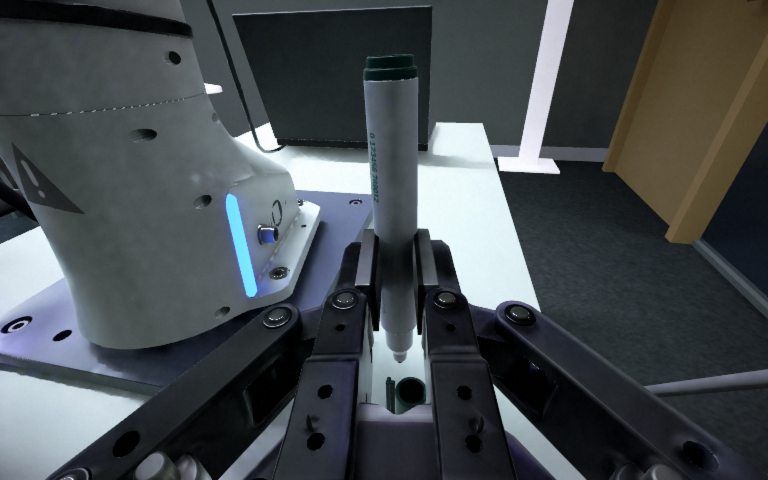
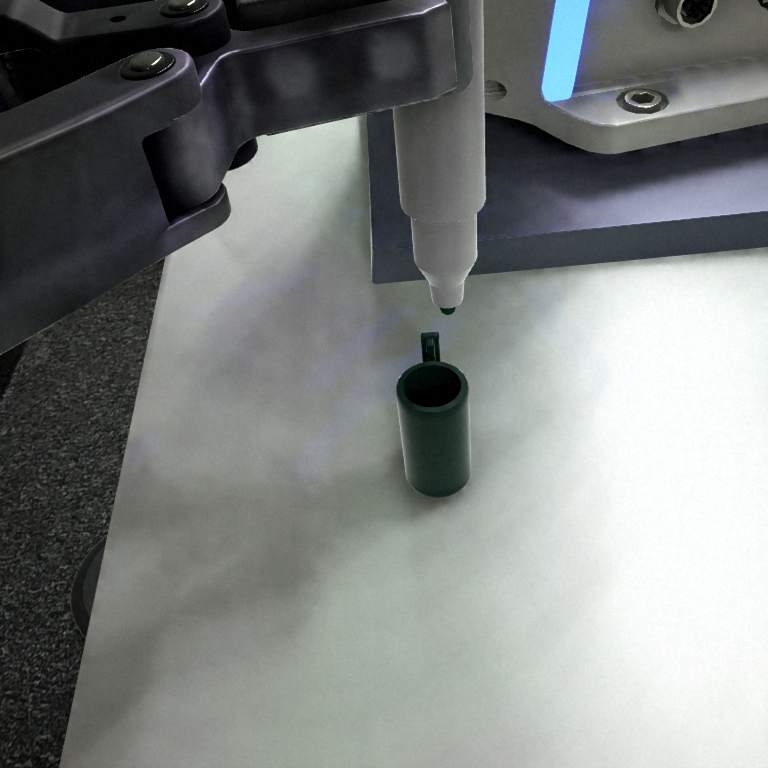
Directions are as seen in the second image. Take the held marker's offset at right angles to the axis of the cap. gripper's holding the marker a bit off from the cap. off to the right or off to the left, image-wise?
to the right

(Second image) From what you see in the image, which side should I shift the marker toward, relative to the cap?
The left

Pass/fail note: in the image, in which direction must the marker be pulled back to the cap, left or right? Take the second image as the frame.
Left

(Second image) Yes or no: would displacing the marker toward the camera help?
Yes
